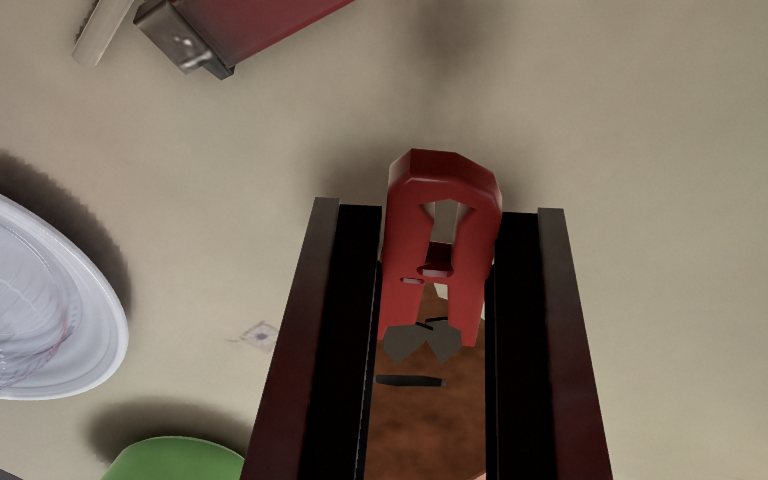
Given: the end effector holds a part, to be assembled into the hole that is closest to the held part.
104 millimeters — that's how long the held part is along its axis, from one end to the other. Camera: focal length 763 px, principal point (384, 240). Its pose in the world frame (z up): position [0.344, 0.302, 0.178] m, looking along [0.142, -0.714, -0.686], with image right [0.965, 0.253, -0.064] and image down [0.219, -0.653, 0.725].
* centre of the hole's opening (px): (409, 381)
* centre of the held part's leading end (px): (418, 363)
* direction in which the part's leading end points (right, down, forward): [-0.01, 0.42, 0.91]
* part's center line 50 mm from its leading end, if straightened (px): (440, 236)
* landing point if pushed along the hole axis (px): (413, 397)

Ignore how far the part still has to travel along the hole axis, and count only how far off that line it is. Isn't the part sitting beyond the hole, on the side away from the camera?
No

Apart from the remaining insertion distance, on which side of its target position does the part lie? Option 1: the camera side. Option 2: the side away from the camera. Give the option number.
1

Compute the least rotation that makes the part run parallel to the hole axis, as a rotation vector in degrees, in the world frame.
[-18, -4, -2]

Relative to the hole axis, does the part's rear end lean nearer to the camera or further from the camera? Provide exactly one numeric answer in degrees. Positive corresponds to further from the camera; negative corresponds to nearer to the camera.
-19

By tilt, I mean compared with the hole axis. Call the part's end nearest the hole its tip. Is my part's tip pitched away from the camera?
Yes.

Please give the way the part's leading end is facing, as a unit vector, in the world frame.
[0.21, -0.92, -0.32]

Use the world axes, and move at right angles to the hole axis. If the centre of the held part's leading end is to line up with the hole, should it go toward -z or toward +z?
-z

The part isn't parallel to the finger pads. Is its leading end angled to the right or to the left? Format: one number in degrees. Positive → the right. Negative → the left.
-2

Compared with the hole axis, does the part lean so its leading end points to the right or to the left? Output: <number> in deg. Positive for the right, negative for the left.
0

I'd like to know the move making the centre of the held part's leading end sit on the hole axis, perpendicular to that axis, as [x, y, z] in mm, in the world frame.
[-1.3, -0.3, -5.6]

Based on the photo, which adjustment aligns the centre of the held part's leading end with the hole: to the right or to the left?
left

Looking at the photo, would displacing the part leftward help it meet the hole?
Yes
